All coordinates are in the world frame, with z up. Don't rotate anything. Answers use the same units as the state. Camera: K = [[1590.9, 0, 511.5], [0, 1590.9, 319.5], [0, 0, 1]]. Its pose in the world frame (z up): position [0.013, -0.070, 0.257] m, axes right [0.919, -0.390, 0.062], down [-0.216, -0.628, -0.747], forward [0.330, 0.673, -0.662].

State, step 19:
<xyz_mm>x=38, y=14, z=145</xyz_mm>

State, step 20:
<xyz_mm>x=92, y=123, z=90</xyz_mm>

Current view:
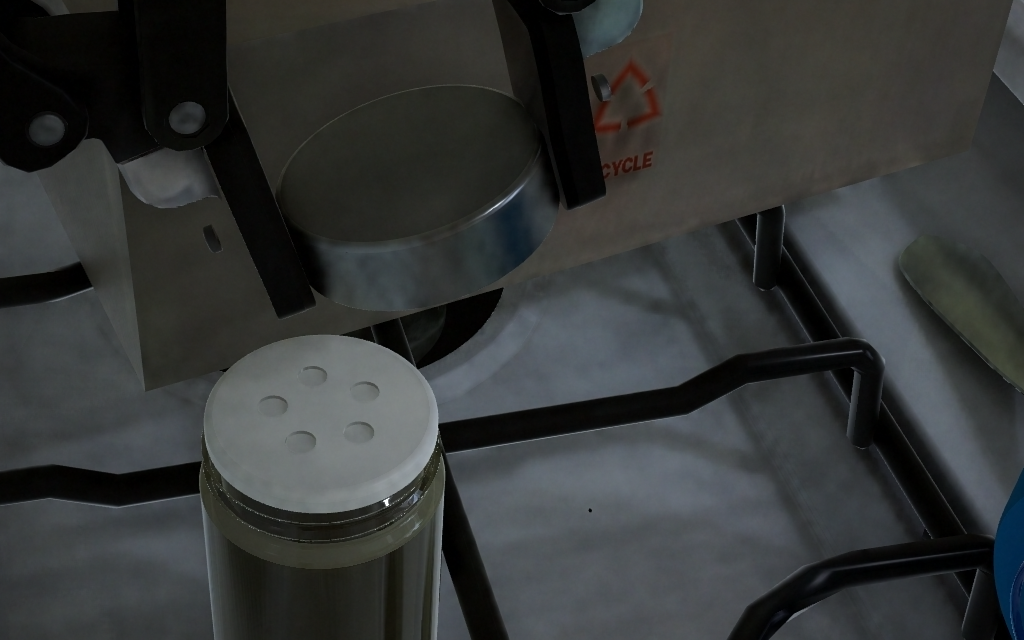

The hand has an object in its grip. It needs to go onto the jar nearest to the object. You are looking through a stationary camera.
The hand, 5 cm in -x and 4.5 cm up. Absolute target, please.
x=42, y=123, z=135

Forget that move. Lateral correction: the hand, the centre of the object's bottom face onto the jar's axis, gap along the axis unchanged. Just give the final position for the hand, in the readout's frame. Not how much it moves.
x=70, y=115, z=90

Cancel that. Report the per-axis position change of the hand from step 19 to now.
x=54, y=109, z=-55
